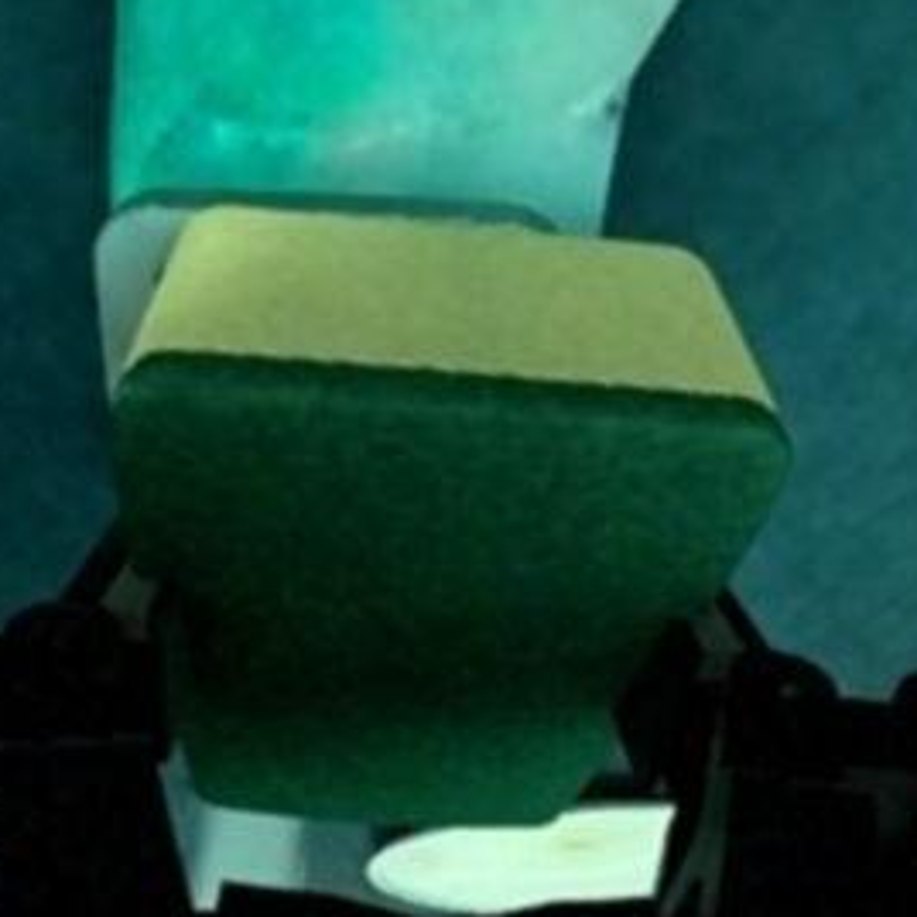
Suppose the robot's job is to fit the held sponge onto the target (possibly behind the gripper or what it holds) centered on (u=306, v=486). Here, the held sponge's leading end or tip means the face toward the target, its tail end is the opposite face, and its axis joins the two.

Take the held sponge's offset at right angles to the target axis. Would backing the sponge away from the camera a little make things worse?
No
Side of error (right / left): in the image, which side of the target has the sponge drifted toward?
Right
